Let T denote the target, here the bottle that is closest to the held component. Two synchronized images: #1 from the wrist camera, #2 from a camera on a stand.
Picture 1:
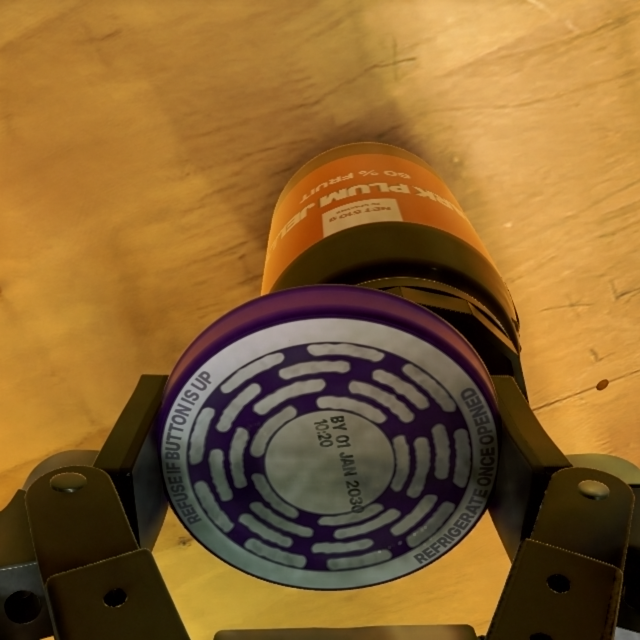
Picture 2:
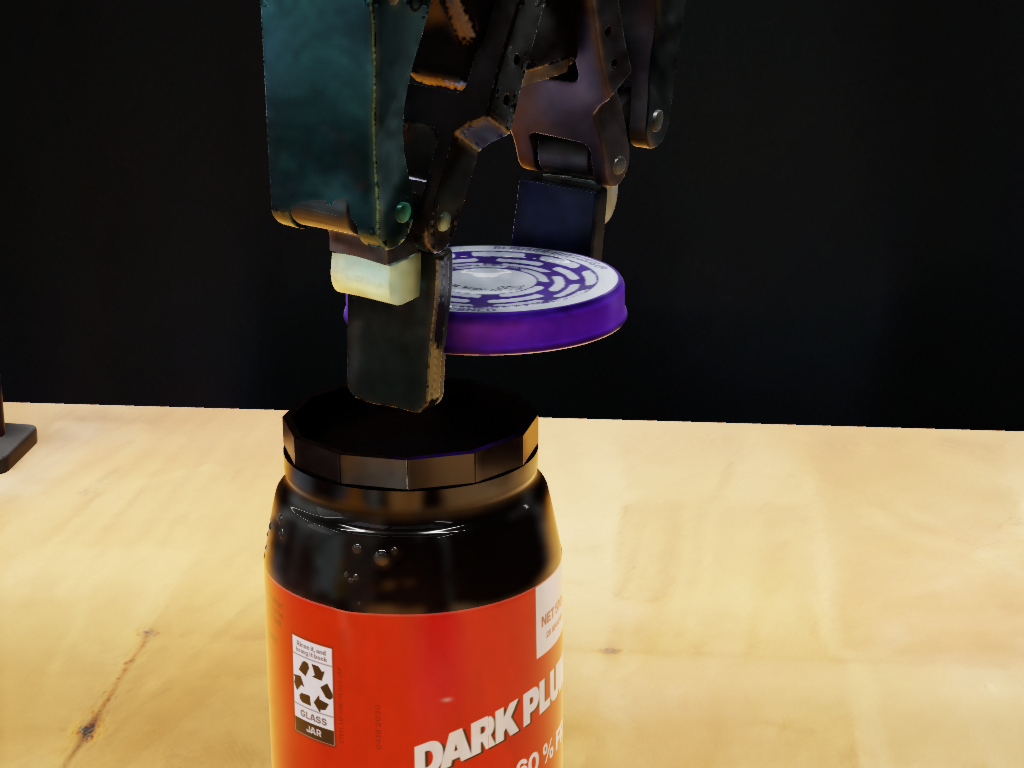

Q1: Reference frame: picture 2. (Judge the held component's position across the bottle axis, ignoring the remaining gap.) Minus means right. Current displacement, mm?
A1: -17.6 mm
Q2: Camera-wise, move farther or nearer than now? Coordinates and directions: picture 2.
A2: Nearer
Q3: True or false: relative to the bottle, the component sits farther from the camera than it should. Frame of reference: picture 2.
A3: True
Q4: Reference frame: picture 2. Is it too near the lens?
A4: No
